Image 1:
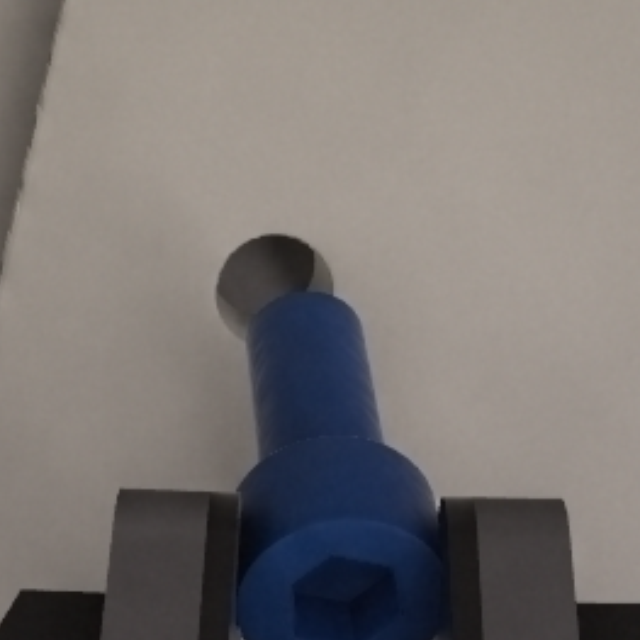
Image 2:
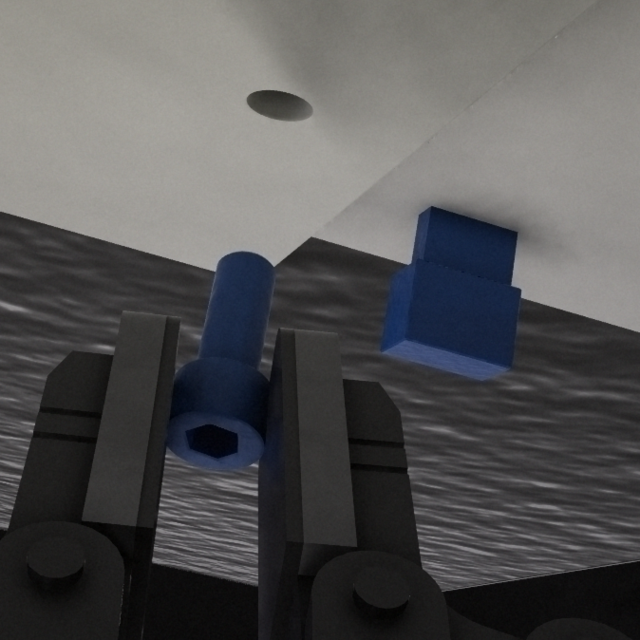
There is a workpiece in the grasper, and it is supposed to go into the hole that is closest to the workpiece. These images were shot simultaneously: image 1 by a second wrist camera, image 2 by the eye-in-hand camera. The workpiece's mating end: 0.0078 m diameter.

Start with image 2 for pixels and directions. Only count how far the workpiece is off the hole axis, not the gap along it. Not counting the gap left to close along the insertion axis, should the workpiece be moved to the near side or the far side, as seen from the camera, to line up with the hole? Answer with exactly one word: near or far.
near
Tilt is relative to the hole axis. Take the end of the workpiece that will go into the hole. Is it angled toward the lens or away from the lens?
Away from the lens
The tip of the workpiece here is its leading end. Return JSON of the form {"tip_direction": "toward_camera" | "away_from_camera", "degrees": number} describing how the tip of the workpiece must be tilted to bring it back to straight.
{"tip_direction": "toward_camera", "degrees": 21}
